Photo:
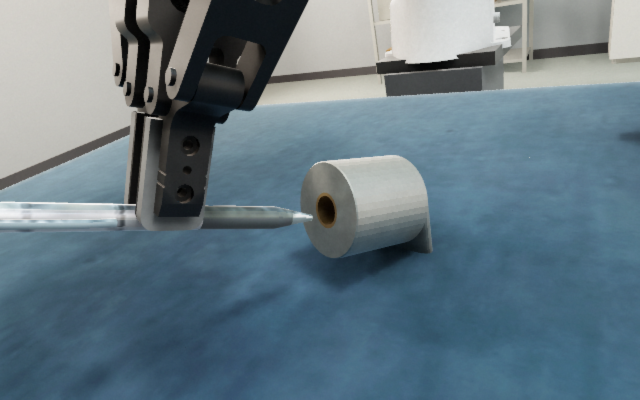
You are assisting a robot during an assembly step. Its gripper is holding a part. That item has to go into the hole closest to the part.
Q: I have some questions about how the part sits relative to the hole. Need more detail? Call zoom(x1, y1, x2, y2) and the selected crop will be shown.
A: zoom(250, 130, 380, 260)
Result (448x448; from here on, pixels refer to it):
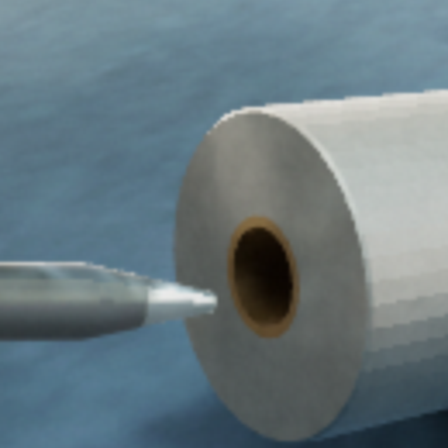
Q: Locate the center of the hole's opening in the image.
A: [262, 277]
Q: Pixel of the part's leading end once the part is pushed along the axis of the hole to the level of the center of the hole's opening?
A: [264, 292]
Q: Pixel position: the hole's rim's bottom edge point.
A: [270, 328]
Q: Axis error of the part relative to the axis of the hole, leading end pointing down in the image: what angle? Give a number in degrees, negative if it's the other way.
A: 8
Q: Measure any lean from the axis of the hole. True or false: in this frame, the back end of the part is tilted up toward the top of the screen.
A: True
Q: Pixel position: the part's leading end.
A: [210, 301]
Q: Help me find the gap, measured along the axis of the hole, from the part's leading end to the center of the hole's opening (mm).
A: 8.9
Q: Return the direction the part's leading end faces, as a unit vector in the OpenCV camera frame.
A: [0.78, 0.03, 0.62]
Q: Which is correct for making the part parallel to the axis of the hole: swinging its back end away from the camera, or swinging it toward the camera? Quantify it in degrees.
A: 5° away
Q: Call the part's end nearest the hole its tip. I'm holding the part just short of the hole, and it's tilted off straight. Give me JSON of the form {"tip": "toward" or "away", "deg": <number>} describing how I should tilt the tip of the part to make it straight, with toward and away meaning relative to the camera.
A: {"tip": "toward", "deg": 5}
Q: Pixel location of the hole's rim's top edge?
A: [253, 226]
